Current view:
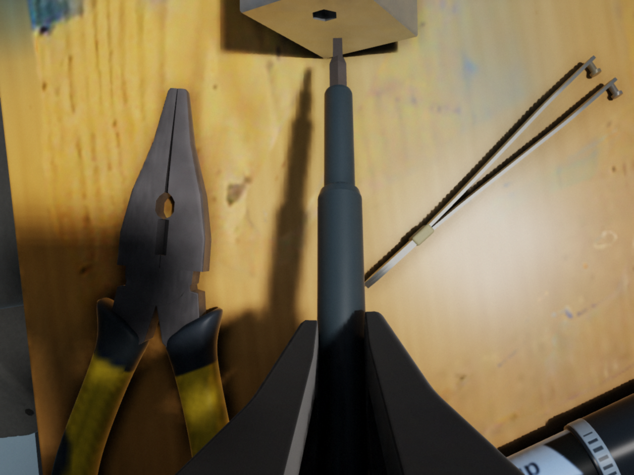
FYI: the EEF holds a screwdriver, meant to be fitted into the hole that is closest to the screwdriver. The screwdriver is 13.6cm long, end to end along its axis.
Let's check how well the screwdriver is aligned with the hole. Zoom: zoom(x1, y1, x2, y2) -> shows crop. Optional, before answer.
zoom(240, 0, 440, 200)
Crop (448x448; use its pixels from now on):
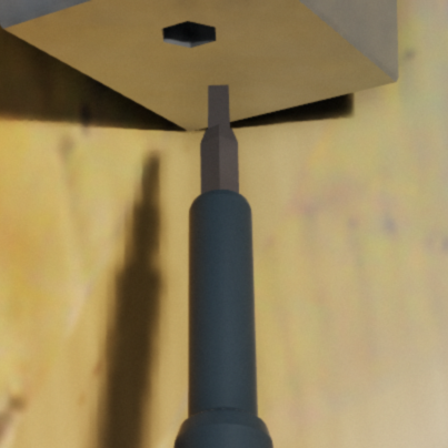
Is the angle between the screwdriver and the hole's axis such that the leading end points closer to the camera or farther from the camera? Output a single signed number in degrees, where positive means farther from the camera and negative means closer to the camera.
21
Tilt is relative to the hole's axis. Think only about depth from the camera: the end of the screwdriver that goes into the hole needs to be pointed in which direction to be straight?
Toward the camera
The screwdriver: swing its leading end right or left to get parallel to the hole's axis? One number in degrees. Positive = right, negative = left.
0
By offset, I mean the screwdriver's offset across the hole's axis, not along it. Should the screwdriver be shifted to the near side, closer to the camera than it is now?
Yes
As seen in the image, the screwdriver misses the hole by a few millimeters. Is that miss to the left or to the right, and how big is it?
To the right, 3 mm
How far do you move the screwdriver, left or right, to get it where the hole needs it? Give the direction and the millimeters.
3 mm left
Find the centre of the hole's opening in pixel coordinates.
(189, 34)
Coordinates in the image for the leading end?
(218, 86)
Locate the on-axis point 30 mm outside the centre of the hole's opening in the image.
(193, 288)
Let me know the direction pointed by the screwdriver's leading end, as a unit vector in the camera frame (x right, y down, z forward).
[0.00, -0.92, 0.38]
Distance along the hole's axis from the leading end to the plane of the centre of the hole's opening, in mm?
5 mm
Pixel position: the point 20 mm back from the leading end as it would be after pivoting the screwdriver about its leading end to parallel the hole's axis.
(221, 252)
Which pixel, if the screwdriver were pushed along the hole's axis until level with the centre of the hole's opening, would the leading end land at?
(217, 43)
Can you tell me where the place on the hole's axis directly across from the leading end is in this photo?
(189, 78)
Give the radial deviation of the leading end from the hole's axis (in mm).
4
